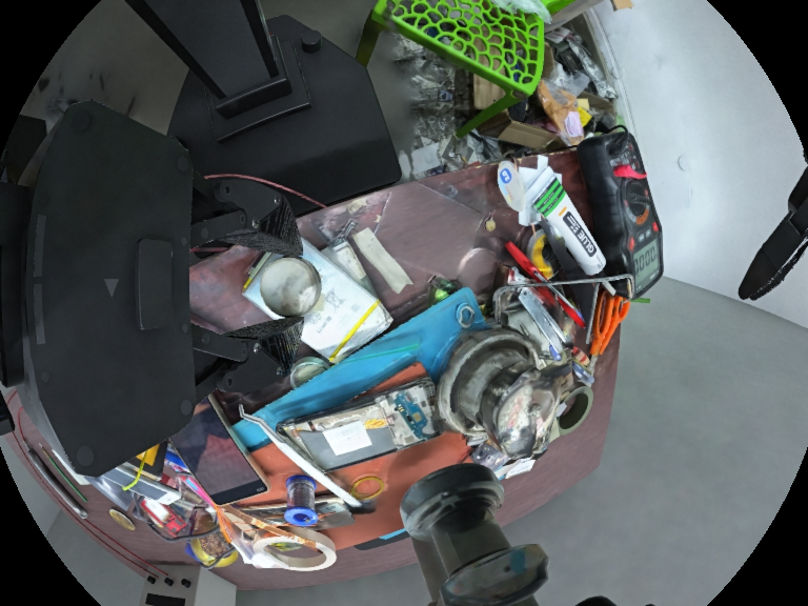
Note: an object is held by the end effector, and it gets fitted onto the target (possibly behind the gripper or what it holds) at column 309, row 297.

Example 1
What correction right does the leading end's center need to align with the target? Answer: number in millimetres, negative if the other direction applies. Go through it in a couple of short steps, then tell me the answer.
Leading end at (292, 286), target at (309, 297)
Gap along the axis ≈ 24.5 mm
Pushed straight on, it lands at (296, 279)
Its miss has a component of 11.6 px left
Scale that way ≈ 1.24 px/mm
Offset = 11.6 / 1.24 = 9.4 mm
Answer: +9.4
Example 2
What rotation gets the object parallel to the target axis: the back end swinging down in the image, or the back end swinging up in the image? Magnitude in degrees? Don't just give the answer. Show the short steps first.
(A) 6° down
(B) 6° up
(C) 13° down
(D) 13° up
Leading end at (292, 286)
20 mm back along its center line: (288, 286)
If it were straight, that would be at (288, 293)
The difference has a component of 7.1 px up in the image
At about 1.54 px/mm, that's 7.1 / 1.54 = 4.6 mm
Its back end leans asin(4.6 / 20) = 13° that way, so its leading end points down in the image
Answer: C
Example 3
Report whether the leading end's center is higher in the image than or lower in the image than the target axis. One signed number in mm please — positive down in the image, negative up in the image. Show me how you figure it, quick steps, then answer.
Leading end at (292, 286), target at (309, 297)
Gap along the axis ≈ 24.5 mm
Pushed straight on, it lands at (296, 279)
Its miss has a component of 19.2 px up in the image
Scale that way ≈ 1.24 px/mm
Offset = 19.2 / 1.24 = 15.5 mm
Answer: -15.5
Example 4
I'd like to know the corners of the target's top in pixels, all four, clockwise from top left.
(291, 227), (379, 301), (328, 360), (240, 294)
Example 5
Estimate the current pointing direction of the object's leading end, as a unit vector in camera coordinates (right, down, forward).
[-0.25, -0.05, 0.97]
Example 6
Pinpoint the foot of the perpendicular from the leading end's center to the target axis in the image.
(307, 306)
